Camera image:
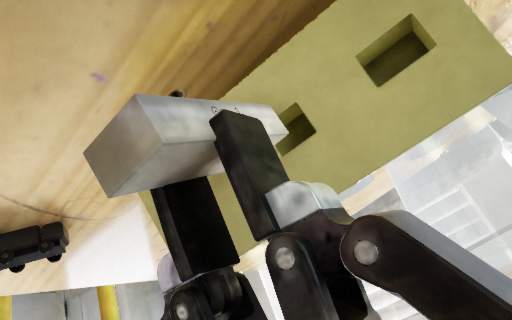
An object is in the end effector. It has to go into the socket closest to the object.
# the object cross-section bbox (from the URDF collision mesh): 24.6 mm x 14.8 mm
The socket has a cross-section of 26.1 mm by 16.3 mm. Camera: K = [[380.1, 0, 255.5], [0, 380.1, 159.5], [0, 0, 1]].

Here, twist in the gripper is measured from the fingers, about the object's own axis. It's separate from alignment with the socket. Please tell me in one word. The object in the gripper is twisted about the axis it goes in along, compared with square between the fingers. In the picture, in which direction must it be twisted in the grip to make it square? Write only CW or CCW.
CW
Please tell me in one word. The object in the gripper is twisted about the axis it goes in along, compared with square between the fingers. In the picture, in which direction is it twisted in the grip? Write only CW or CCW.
CCW
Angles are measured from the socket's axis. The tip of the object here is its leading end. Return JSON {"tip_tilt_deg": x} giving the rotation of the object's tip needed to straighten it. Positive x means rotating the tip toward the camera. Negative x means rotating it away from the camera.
{"tip_tilt_deg": -4}
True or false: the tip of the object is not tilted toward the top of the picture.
False
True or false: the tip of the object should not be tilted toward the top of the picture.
True
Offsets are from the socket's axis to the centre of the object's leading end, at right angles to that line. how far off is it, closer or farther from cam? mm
farther, 6.5 mm
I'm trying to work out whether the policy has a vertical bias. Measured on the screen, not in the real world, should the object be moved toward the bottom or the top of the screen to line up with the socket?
Top
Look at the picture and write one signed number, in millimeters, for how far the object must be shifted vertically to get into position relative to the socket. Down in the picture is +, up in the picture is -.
-2.0 mm
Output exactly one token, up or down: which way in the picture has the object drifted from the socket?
down
